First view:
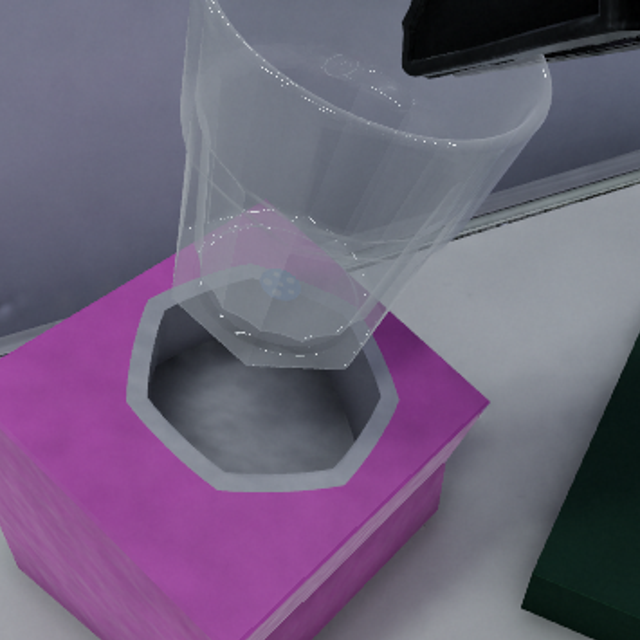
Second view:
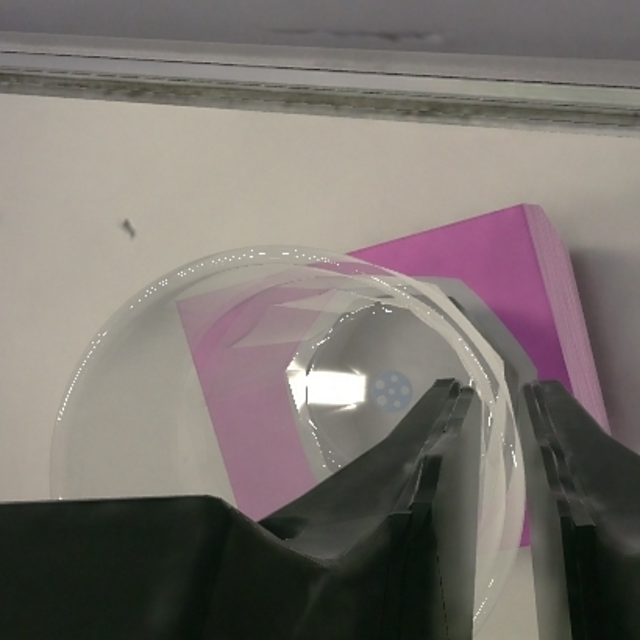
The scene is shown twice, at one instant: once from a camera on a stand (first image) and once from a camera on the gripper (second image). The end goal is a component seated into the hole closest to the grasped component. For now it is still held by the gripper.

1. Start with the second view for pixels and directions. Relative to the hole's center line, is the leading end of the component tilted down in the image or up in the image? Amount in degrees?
down, 2 degrees
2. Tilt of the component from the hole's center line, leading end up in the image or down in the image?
down
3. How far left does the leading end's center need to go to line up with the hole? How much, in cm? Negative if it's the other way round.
0.4
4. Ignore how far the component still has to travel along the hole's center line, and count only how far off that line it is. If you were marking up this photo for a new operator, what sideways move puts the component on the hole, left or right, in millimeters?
Left, 4 mm
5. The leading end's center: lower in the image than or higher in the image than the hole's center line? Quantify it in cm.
higher, 1.1 cm
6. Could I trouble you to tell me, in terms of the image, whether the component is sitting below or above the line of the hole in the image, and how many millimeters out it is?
Above, 11 mm
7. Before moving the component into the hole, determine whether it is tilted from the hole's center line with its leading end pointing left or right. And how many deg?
left, 6 degrees
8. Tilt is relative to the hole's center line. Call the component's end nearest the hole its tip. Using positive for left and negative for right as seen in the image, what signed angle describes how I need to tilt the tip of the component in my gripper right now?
-6°
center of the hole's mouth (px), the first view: (266, 374)
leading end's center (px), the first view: (279, 287)
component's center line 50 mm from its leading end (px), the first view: (330, 157)
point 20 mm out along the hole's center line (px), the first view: (278, 338)
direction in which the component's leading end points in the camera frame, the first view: [-0.36, 0.55, 0.76]
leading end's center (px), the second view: (392, 390)
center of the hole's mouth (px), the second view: (408, 401)
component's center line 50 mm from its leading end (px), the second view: (345, 432)
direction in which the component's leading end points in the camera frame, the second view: [0.07, -0.08, 0.99]
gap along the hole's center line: 3.0 cm
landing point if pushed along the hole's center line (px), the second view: (421, 370)
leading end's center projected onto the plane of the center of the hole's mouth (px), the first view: (261, 344)
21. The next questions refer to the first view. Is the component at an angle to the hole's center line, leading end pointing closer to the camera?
yes
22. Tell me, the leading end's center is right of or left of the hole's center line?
left
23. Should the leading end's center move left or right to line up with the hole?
right
